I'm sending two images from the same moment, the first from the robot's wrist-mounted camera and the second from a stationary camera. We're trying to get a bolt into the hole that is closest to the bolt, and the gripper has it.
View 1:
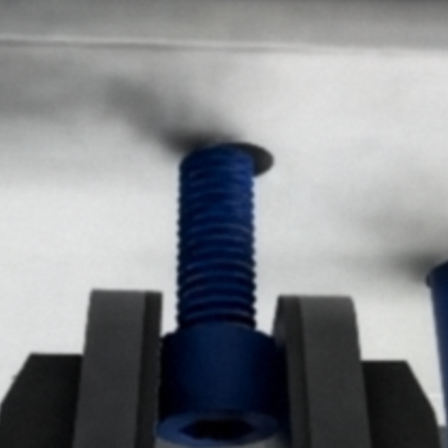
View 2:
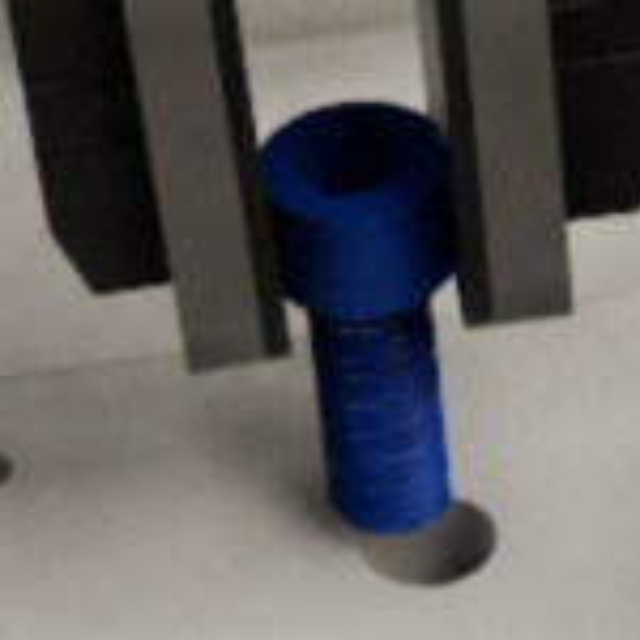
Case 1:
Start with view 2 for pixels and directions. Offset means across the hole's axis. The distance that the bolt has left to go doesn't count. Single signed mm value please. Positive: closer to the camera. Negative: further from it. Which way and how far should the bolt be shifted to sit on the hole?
2.7

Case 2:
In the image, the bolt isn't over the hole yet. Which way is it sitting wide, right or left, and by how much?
Left, 2.2 mm

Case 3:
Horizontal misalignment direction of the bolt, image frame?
left
